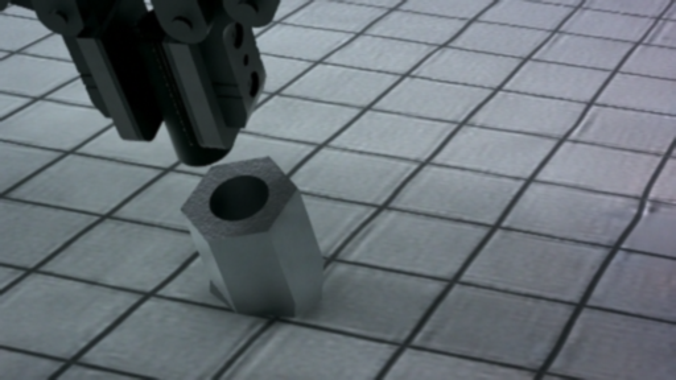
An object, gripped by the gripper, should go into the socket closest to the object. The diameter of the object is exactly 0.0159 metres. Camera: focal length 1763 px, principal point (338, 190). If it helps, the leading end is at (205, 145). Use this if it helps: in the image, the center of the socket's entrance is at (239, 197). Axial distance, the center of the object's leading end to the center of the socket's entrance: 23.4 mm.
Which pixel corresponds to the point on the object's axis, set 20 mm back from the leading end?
(183, 88)
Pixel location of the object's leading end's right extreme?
(234, 134)
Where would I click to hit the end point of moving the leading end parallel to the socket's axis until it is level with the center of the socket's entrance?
(229, 206)
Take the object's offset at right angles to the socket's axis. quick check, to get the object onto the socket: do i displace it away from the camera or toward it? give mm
away from the camera, 1.6 mm
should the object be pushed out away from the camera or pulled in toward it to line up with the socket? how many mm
pushed out away from the camera, 1.6 mm
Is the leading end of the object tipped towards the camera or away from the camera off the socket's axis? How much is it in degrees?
1° towards
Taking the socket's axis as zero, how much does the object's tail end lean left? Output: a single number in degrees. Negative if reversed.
-1
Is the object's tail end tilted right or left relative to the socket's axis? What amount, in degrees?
1° right
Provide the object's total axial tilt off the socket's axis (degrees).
2
